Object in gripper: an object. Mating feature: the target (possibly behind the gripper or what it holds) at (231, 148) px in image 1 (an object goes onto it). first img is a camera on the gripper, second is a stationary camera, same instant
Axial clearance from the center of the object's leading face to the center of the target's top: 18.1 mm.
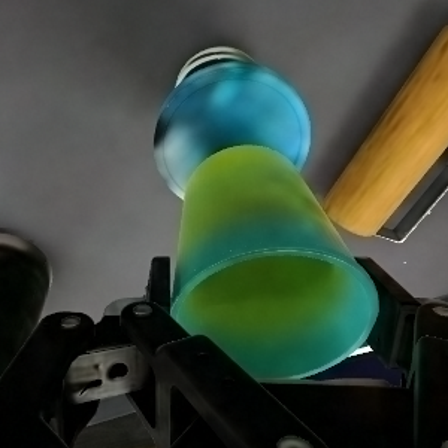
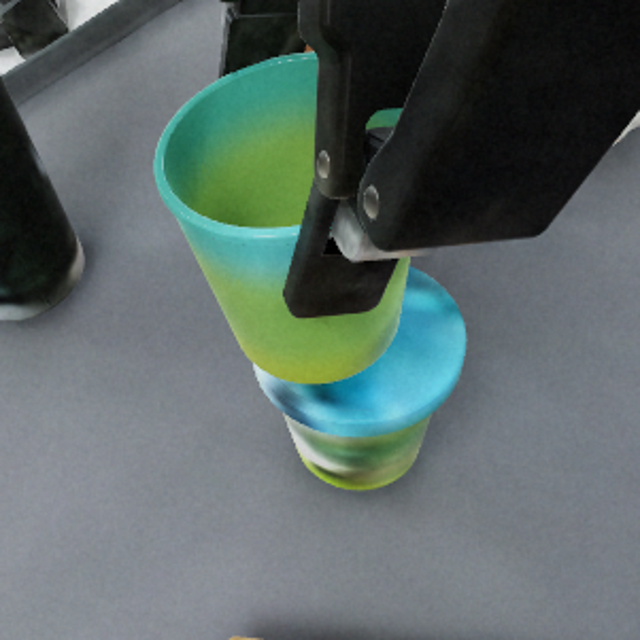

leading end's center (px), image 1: (241, 194)
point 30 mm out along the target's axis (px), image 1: (238, 181)
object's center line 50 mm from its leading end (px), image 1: (258, 272)
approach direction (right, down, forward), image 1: [0.02, -0.61, 0.79]
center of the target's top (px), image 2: (353, 331)
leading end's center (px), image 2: (315, 319)
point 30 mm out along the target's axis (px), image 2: (351, 274)
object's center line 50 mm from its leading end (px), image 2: (297, 208)
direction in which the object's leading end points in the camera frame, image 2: [0.27, 0.57, 0.77]
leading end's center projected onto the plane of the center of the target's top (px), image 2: (318, 351)
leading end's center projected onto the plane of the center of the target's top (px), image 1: (237, 174)
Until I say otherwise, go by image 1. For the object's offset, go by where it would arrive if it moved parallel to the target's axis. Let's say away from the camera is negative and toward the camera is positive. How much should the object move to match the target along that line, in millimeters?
+14.4 mm
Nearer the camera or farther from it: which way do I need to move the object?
Nearer the camera.
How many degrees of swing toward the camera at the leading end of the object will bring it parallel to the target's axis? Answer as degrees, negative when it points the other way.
-2
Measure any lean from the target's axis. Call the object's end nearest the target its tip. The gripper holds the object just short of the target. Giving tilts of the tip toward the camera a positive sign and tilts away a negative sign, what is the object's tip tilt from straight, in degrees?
+2°
